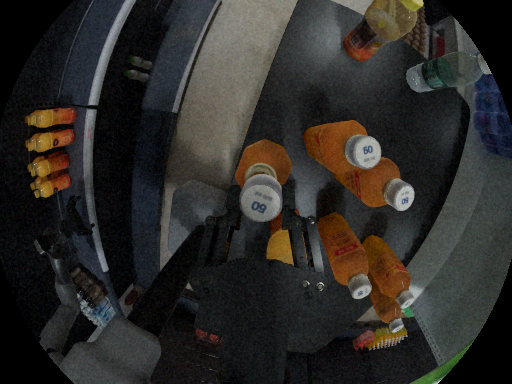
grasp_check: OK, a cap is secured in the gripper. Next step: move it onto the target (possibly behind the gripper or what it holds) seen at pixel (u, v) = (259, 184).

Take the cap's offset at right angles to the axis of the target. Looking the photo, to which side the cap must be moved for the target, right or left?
Left

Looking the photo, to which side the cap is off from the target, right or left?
Right
